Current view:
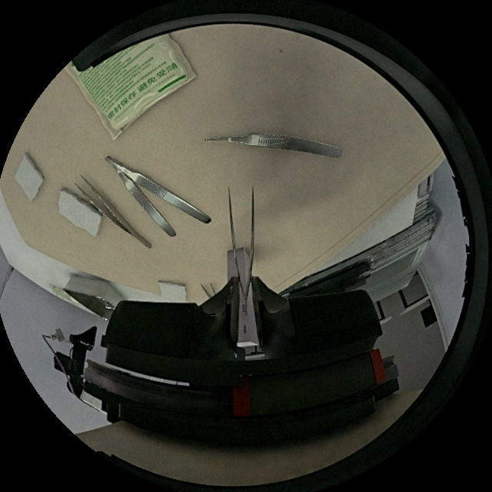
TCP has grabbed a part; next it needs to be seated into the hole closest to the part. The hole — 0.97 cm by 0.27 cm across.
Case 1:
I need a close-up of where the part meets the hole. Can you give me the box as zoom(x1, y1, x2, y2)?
zoom(190, 260, 290, 360)
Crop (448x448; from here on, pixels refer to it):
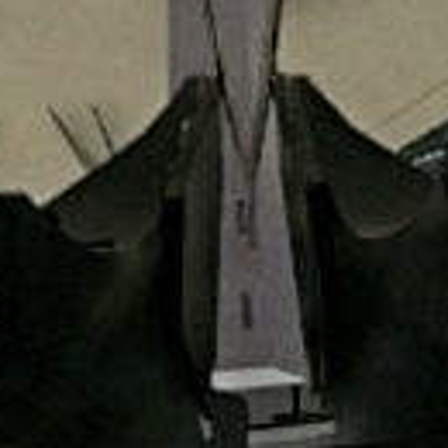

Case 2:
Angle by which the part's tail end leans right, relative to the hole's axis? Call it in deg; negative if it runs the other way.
15

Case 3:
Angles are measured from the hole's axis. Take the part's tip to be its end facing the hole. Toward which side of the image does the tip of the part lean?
Left

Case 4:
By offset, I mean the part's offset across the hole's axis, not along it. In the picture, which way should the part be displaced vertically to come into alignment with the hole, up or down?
Up

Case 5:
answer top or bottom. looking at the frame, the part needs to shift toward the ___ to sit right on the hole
top

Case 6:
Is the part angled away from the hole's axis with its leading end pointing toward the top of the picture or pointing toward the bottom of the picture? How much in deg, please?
down, 10 deg

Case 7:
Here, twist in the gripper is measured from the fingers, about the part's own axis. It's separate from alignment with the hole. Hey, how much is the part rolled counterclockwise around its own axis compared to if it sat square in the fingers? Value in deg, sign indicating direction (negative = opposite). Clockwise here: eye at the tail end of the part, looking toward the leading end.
2

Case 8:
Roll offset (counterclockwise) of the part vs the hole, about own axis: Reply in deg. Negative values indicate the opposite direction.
2

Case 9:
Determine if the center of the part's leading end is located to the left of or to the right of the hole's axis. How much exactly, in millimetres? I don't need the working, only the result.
right, 3.4 mm

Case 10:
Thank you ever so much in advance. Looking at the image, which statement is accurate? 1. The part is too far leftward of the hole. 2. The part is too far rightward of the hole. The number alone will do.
2
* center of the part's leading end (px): (252, 241)
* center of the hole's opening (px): (240, 218)
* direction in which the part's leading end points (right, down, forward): [0.02, 0.75, 0.67]
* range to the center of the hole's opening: 19.6 cm
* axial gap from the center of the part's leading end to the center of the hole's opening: 1.4 mm
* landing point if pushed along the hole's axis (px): (254, 242)
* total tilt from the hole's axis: 18 deg
